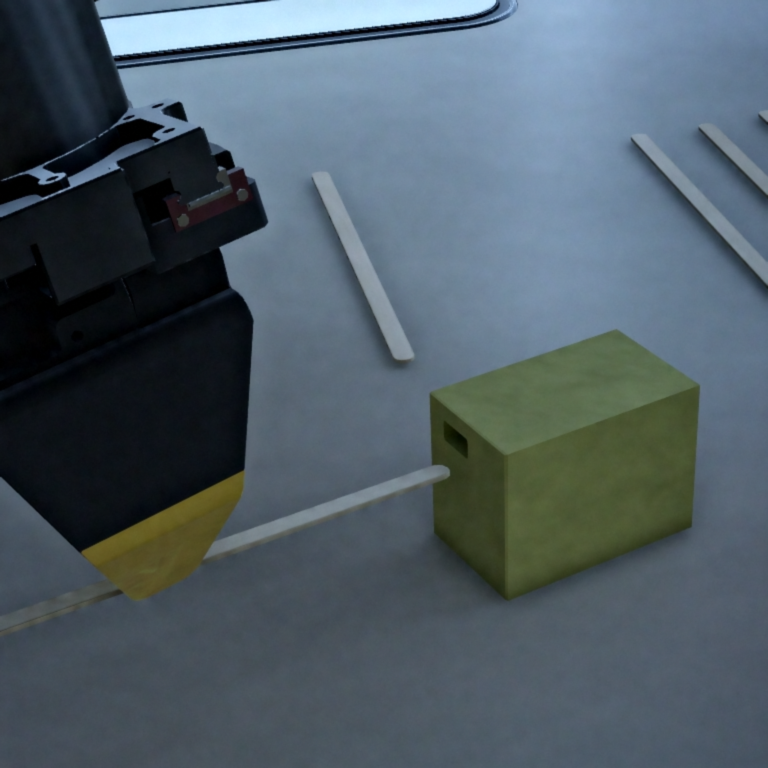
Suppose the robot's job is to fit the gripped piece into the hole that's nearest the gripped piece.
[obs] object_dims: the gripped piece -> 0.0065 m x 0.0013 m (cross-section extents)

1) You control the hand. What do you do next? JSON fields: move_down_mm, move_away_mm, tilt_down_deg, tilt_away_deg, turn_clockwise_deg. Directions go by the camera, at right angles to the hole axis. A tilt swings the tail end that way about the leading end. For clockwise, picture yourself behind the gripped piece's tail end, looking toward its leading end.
{"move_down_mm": -5.9, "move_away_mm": 5.3, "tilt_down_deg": 0, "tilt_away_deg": 0, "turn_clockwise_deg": 9}
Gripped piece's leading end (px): (447, 469)
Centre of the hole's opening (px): (455, 439)
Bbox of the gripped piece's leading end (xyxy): [440, 462, 453, 475]
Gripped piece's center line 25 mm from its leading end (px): (352, 502)
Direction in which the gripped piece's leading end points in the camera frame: [0.87, -0.28, 0.41]
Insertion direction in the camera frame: [0.87, -0.29, 0.41]
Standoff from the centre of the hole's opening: 7 mm
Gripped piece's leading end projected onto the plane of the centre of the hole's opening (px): (473, 459)
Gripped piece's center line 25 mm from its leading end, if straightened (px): (352, 503)
